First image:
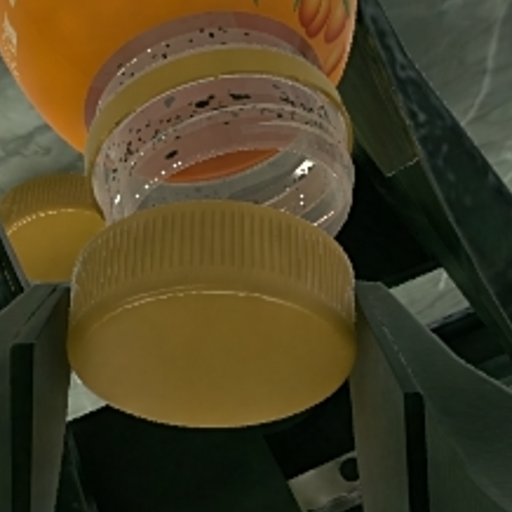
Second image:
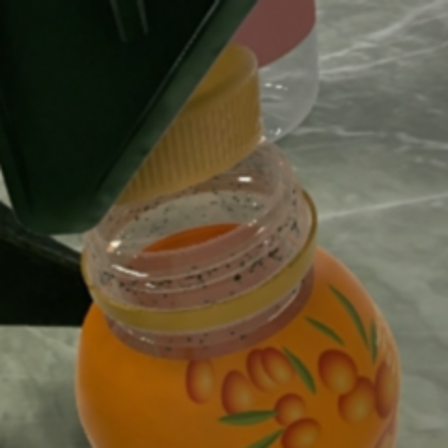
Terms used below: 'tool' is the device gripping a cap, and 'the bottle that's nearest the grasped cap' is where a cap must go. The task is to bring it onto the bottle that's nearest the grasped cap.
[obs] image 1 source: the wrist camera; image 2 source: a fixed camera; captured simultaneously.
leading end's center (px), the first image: (213, 286)
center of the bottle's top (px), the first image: (237, 222)
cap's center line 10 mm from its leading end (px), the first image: (212, 346)
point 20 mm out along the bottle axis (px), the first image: (269, 342)
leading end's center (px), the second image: (137, 156)
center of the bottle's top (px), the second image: (179, 191)
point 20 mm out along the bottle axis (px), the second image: (155, 89)
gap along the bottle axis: 5.5 mm
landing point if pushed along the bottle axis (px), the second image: (143, 180)
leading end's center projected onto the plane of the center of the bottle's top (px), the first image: (206, 256)
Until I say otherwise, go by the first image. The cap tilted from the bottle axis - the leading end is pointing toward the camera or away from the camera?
away
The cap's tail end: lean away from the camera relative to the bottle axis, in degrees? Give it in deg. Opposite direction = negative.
-3
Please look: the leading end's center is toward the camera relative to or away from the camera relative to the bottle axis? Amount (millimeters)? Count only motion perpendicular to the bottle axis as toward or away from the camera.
away, 6.3 mm
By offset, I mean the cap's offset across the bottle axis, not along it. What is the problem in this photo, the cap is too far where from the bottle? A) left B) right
A
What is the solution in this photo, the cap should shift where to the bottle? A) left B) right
B
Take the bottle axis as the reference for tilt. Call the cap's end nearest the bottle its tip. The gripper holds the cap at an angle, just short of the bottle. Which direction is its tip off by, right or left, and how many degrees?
Right, 12 degrees
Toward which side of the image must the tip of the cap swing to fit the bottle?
Left
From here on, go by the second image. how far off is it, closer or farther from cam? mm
farther, 6.6 mm
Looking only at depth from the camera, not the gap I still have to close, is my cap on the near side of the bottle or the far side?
It's on the far side.
